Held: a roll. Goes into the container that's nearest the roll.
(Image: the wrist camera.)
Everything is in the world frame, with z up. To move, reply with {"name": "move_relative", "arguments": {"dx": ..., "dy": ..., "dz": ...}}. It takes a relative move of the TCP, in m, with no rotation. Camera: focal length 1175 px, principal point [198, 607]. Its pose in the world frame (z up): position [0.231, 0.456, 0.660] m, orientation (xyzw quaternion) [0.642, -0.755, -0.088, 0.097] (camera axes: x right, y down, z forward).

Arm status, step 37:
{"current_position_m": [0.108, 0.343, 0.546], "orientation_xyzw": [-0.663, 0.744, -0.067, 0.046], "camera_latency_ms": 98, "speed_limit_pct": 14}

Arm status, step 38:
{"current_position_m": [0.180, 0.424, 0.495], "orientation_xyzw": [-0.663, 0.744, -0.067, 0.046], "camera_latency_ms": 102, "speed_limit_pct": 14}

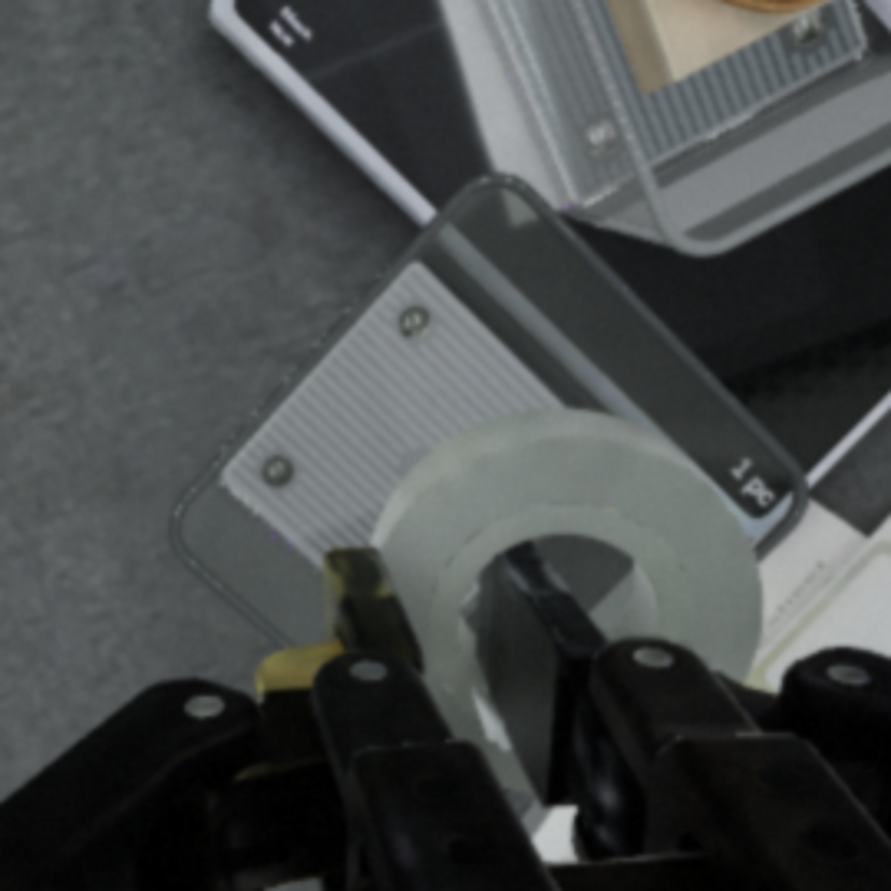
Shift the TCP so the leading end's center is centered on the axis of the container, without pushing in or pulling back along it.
{"name": "move_relative", "arguments": {"dx": -0.002, "dy": -0.009, "dz": 0.000}}

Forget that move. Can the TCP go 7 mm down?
{"name": "move_relative", "arguments": {"dx": 0.000, "dy": 0.000, "dz": -0.007}}

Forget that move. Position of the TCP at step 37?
[0.108, 0.343, 0.546]
